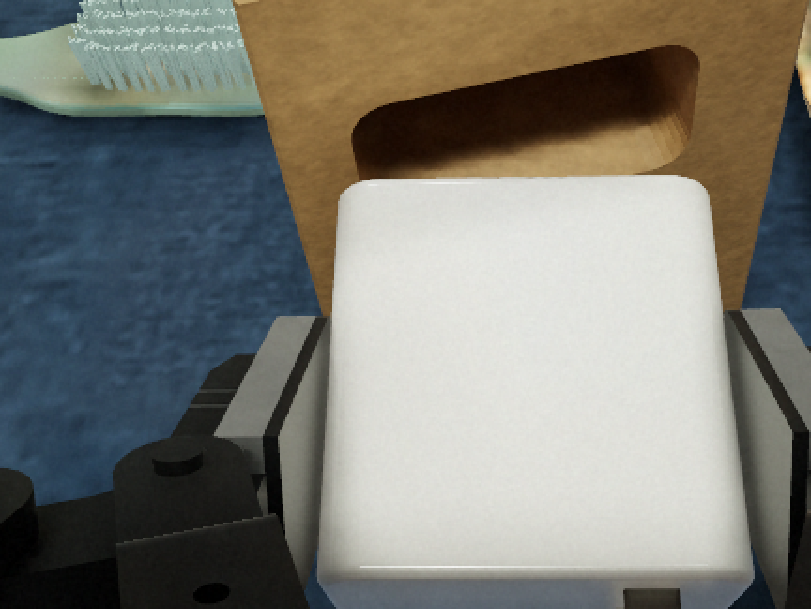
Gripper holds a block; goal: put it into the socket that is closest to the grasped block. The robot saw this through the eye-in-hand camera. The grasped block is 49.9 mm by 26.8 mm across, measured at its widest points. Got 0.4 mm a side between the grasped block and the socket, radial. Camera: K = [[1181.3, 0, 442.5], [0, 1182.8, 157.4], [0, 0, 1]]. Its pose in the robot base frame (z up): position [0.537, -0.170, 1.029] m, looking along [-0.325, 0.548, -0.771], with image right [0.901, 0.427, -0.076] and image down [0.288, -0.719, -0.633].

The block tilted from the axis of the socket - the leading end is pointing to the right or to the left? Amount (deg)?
right, 15°
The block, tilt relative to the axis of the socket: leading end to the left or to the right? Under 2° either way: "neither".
right
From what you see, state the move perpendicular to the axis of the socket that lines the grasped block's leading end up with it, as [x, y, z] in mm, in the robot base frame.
[3.4, 2.6, 2.8]
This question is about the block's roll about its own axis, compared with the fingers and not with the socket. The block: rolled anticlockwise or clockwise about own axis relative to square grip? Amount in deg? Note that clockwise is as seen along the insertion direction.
clockwise, 1°
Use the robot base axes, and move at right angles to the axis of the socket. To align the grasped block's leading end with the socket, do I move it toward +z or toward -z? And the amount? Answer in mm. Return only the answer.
+z, 3 mm
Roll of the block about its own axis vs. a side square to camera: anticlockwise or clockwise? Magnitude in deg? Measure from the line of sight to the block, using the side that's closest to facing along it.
clockwise, 2°
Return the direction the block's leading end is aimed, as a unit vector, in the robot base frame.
[-0.41, 0.90, 0.16]
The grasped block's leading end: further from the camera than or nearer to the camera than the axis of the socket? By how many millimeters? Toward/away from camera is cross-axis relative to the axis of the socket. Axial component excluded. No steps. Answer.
further, 2 mm
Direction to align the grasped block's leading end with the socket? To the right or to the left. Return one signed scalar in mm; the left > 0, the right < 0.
-5
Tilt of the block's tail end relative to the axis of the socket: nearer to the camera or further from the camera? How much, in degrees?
further, 7°
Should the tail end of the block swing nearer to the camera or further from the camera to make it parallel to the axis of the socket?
nearer
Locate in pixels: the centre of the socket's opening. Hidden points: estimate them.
[528, 139]
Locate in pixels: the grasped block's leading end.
[521, 220]
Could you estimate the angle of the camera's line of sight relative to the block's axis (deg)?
63°
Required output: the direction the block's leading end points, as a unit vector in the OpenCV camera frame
[0.01, -0.86, 0.50]
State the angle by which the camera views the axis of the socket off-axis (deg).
51°
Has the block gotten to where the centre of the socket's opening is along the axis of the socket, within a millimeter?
no
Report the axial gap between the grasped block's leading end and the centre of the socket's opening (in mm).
12 mm
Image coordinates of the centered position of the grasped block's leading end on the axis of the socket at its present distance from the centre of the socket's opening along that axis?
[550, 201]
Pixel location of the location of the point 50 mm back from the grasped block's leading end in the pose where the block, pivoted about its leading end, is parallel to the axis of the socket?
[632, 561]
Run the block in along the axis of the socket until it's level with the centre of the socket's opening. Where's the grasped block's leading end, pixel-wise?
[501, 157]
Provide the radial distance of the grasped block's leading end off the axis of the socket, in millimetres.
5 mm
